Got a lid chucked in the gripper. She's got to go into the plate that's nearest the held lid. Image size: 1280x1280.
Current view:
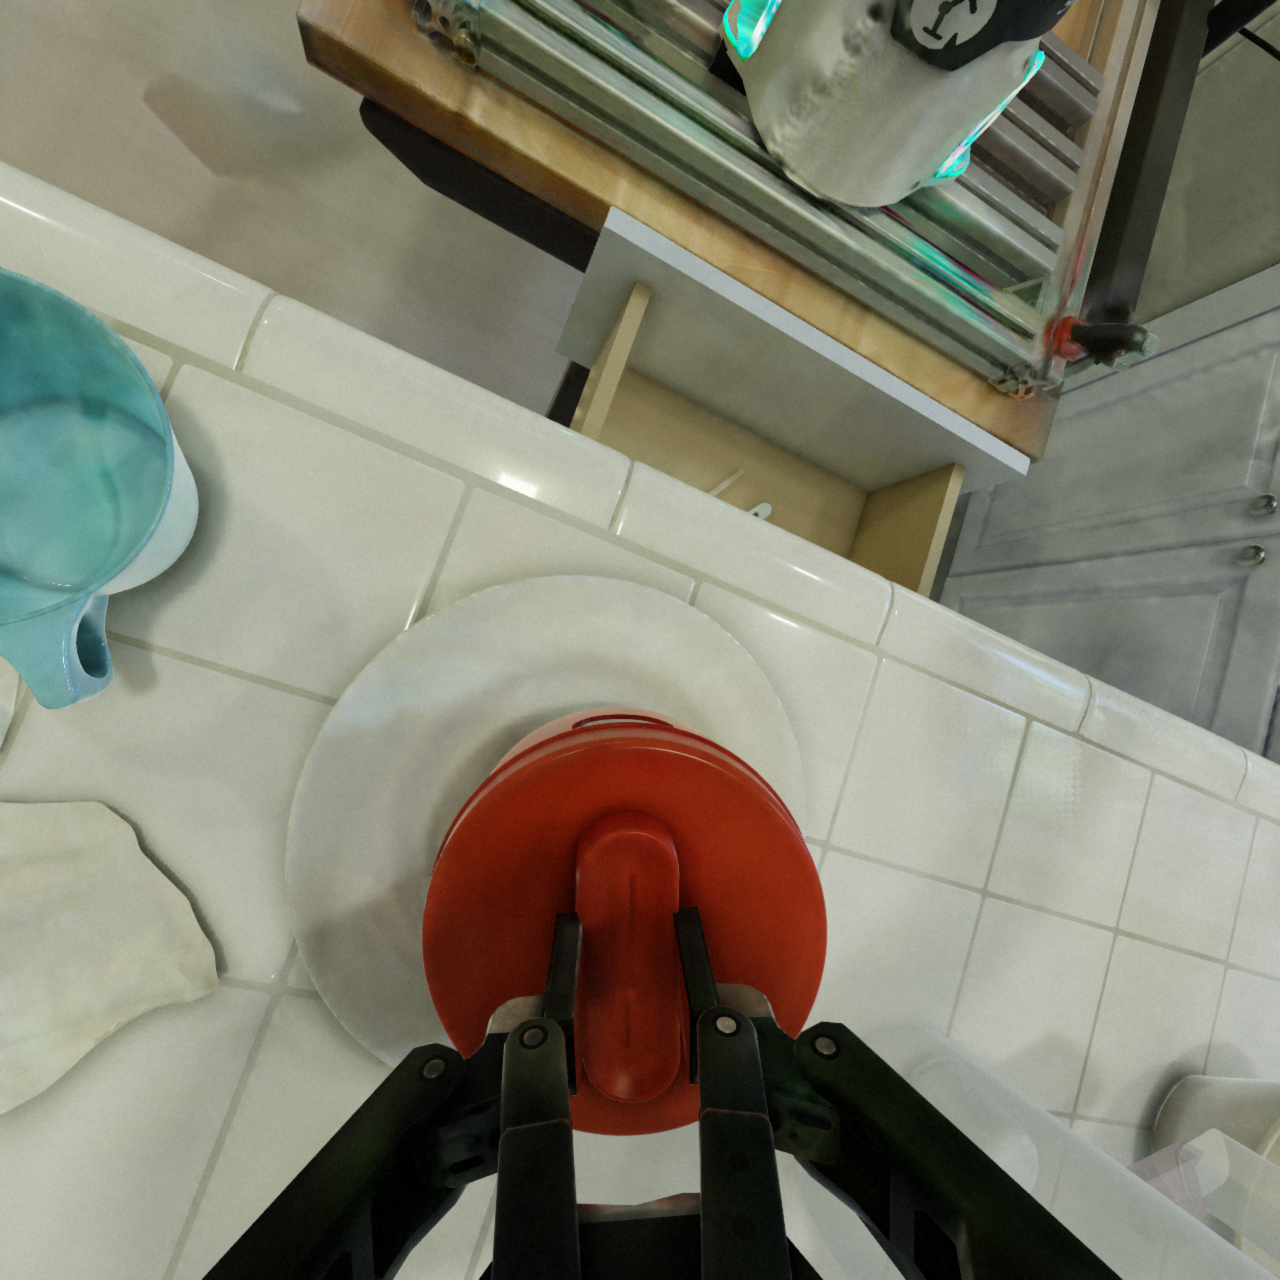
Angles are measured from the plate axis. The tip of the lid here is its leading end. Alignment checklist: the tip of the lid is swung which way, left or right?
right
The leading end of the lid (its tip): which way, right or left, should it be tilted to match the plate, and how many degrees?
Left, 14°
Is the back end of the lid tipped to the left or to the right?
left
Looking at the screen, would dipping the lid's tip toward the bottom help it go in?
Yes
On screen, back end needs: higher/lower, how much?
Higher, 3°
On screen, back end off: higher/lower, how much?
Lower, 3°
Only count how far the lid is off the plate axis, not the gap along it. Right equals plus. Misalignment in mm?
9.8 mm
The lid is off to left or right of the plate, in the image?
Right
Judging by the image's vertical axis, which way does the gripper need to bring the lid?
Up
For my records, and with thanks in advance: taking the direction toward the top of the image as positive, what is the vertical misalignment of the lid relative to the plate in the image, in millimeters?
-6.8 mm
